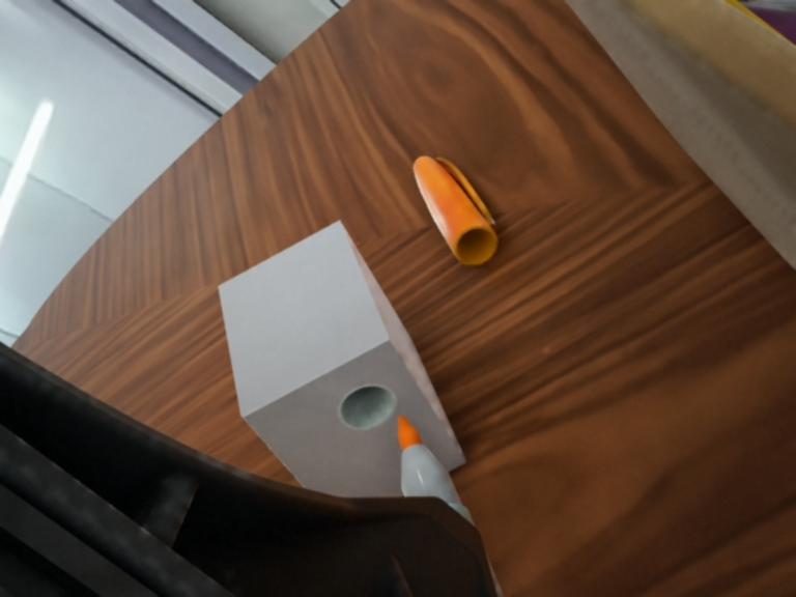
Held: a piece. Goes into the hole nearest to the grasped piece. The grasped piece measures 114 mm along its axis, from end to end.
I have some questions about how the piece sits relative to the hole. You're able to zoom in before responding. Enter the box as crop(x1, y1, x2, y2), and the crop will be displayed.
crop(330, 360, 510, 540)
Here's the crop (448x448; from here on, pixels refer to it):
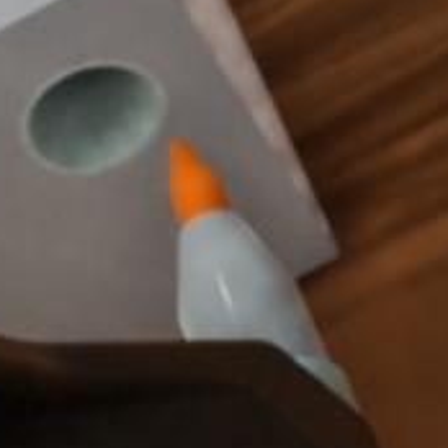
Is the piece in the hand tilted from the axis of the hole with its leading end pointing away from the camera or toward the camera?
Toward
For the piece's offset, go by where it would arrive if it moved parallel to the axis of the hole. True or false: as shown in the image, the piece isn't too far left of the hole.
True
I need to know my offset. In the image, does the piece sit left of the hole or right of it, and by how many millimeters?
Right of it, 6.1 mm
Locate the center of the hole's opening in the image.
[94, 118]
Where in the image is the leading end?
[175, 138]
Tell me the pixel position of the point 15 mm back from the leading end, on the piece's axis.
[230, 285]
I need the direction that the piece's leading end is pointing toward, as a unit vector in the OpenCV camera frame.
[-0.30, -0.72, 0.62]
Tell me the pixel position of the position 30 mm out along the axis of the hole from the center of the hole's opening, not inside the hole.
[186, 380]
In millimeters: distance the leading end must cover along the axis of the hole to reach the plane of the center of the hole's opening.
4.9 mm
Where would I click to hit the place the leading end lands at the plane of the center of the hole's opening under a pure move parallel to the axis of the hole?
[161, 100]
